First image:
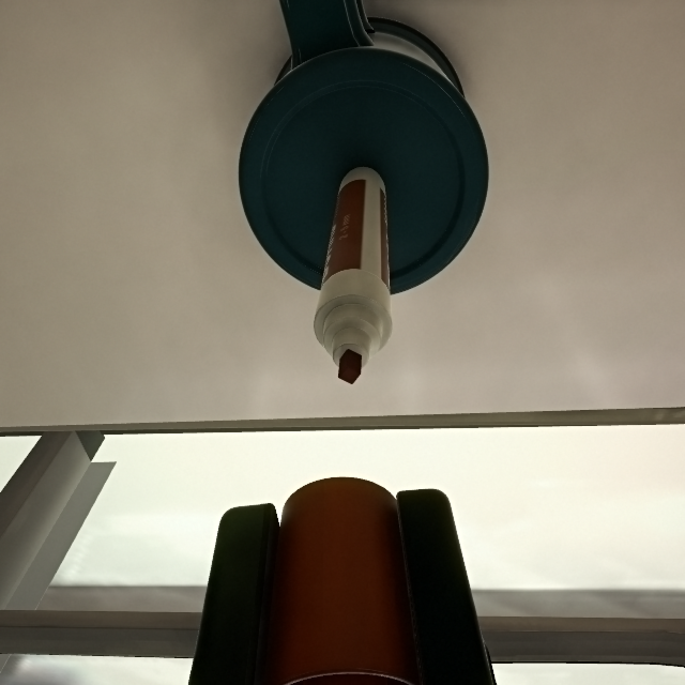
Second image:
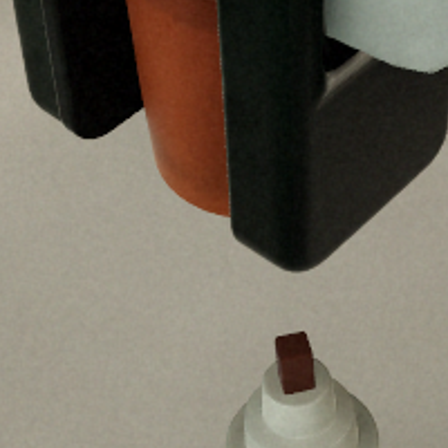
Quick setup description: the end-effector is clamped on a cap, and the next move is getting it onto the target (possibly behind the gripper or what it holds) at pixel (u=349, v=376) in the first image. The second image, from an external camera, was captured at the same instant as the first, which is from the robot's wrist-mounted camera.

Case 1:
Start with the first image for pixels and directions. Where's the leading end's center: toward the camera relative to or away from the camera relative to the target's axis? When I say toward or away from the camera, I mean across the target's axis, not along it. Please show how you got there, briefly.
The first image: leading end at (341, 514), target at (349, 376)
The second image: leading end at (253, 145), target at (293, 344)
Let g be the gap along the axis, d the offset away from the first image's camera, and s the offset to the right in the first image
s ≈ 0.2 mm
In the first image it looks 21.2 mm out along the axis: 0.63 g + 0.78 d = 21.2
In the second image it looks 18.4 mm out along the axis: 0.65 g - 0.46 d - 0.61 s = 18.4
Solving: g = 30.4 mm, d = 2.6 mm
=> away
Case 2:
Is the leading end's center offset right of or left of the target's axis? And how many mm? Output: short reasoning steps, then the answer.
Leading end at (341, 514), target at (349, 376)
Gap along the axis ≈ 30.5 mm
Pushed straight on, it lands at (349, 386)
Its miss has a component of 1.1 px right
Scale that way ≈ 4.99 px/mm
Offset = 1.1 / 4.99 = 0.2 mm
=> right, 0.2 mm
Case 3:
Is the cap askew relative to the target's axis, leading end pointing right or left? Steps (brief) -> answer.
Leading end at (341, 514)
20 mm back along its center line: (344, 653)
If it were straight, that would be at (331, 651)
The difference has a component of 12.9 px right
At about 8.15 px/mm, that's 12.9 / 8.15 = 1.6 mm
Its tail end leans asin(1.6 / 20) = 5° that way, so its leading end points left
=> left
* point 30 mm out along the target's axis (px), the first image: (340, 500)
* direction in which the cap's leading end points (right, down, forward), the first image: [-0.02, -0.59, 0.81]
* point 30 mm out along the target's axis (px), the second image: (274, 135)
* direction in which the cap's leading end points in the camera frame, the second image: [0.00, 0.61, 0.79]
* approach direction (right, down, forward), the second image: [0.04, 0.66, 0.75]
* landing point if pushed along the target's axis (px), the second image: (275, 359)
